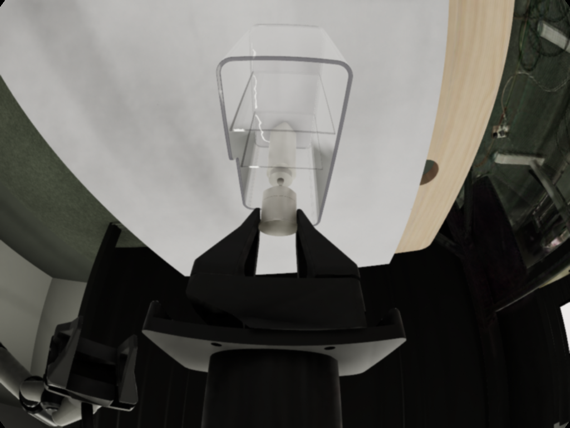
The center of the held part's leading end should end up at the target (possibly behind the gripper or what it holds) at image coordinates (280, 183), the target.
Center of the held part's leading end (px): (279, 195)
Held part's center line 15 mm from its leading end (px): (278, 213)
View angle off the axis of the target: 47 degrees
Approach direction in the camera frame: [0.02, -0.80, 0.59]
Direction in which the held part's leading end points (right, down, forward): [0.02, -0.89, 0.45]
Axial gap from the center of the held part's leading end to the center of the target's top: 19.2 mm
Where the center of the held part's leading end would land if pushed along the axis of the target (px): (280, 176)
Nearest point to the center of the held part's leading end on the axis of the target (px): (279, 202)
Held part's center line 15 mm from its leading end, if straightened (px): (278, 211)
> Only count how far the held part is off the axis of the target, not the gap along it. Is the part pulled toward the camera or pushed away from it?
pulled
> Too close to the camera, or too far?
Too close.
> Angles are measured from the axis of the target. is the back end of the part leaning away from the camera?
yes
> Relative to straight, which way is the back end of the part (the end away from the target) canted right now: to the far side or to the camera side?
Far side
